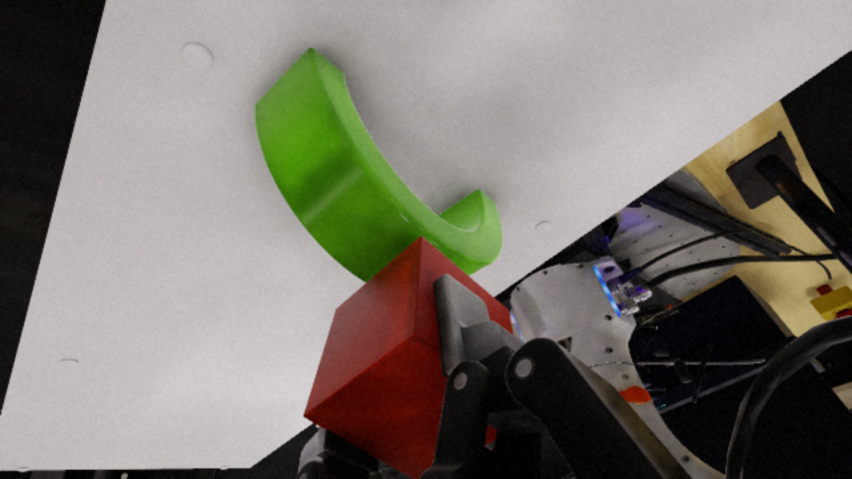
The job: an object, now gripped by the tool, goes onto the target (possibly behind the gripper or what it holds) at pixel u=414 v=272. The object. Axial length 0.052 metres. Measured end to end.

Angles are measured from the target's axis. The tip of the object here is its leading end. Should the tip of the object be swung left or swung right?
It should be swung left.
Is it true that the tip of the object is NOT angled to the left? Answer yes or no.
yes
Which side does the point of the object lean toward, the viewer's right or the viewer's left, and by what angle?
The viewer's right, 8°
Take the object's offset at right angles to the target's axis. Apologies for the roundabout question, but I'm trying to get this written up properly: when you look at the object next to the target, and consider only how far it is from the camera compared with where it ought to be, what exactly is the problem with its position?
It's too close to the camera
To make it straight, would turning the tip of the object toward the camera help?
Yes
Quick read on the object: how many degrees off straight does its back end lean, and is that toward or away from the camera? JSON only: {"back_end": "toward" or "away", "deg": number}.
{"back_end": "toward", "deg": 21}
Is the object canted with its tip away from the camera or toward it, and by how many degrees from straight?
Tip away from the camera, 21°
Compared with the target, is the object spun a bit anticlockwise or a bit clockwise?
anticlockwise
